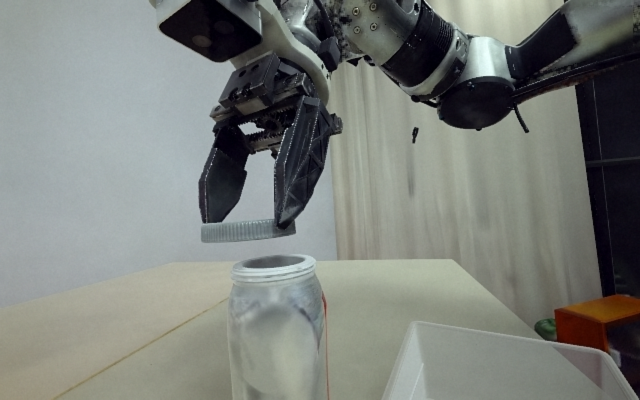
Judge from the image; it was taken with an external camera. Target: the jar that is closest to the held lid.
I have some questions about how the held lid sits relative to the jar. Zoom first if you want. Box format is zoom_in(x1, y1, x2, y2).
zoom_in(150, 150, 350, 350)
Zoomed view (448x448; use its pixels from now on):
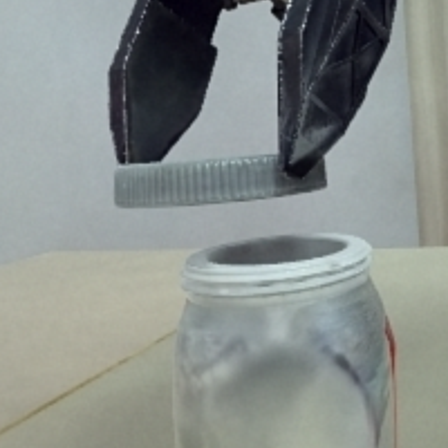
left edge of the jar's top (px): x=184, y=258
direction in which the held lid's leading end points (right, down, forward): [0.08, 1.00, -0.06]
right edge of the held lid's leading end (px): x=326, y=186
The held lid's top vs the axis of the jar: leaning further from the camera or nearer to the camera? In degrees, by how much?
further, 1 deg
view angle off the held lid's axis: 87 deg
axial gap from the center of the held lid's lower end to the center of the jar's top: 13 mm
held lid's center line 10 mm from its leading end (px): x=223, y=155
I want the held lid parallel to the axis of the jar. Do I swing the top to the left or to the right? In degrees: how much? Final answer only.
0 deg
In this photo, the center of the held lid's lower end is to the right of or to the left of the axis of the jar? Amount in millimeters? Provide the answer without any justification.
left, 12 mm
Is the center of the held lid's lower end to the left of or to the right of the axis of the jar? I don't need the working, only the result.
left
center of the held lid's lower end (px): x=225, y=196
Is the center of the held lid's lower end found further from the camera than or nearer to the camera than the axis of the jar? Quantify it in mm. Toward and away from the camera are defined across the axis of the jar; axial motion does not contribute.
Hard to tell from this view: probably between 1 mm nearer and 12 mm further. I'd look again from closer, or from another side.
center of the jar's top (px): x=279, y=248
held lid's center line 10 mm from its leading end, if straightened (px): x=223, y=155
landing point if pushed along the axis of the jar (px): x=228, y=249
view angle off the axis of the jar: 80 deg
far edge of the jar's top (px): x=274, y=234
